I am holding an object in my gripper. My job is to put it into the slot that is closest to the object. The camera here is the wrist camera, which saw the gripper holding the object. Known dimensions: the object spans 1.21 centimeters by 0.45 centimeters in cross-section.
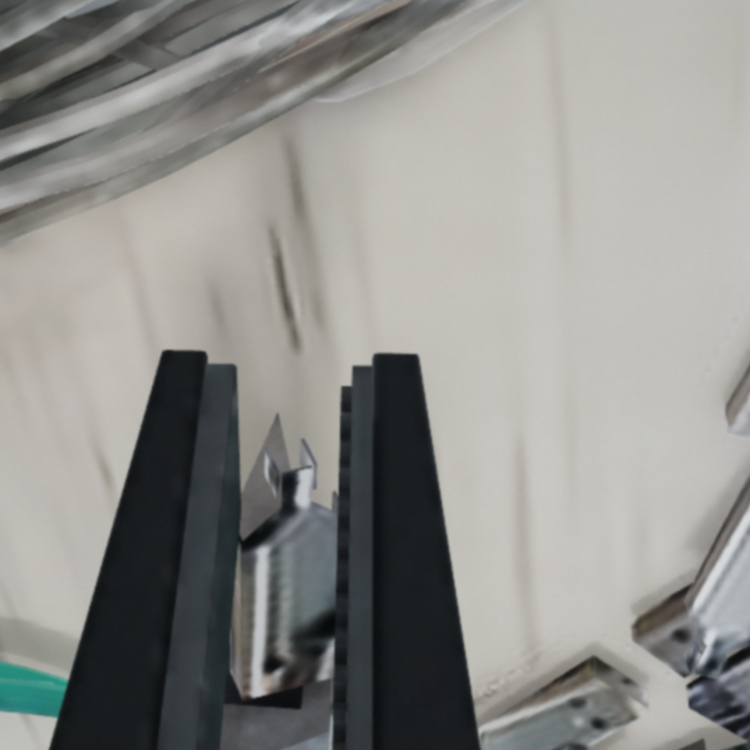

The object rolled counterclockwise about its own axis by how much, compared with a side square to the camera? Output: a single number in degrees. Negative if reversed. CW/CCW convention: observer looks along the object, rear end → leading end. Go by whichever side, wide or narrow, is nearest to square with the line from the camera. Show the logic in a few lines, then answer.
Across its leading end, its midline runs from [236, 686] to [334, 661]
Square to the camera, that would run from [234, 672] to [338, 675]
So it's rolled about 20° counterclockwise
So: 20
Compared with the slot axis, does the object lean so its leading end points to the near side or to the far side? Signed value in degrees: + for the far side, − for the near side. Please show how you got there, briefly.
If it were straight, the object would be seen about 39° from end-on
It's seen about 39° from end-on
Its rear end leans 39 - 39 = 0°
So: 0
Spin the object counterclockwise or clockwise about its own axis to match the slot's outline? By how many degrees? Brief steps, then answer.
Across its leading end, its midline runs from [236, 686] to [334, 661]
Matched to the slot, that would run from [234, 670] to [337, 677]
So it's rolled about 23° counterclockwise
So: 23° clockwise
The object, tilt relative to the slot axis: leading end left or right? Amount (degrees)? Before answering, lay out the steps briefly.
Leading end at [285, 674]
30 mm back along its center line: [289, 491]
If it were straight, that would be at [290, 491]
The difference has a component of 1.3 px left
At about 9.65 px/mm, that's 1.3 / 9.65 = 0.1 mm
Its rear end leans asin(0.1 / 30) = 0° that way
So: 0°
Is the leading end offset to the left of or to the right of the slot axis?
Right
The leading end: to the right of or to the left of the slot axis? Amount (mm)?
4.3 mm right
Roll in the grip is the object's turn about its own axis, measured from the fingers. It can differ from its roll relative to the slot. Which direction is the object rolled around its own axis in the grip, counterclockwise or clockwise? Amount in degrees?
21° counterclockwise
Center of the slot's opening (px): [248, 687]
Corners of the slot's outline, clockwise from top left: [197, 666], [304, 674], [301, 709], [192, 701]
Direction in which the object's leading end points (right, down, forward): [0.02, 0.73, 0.68]
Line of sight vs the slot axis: 38°
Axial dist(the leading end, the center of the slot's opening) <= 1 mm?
No
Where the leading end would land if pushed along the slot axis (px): [285, 688]
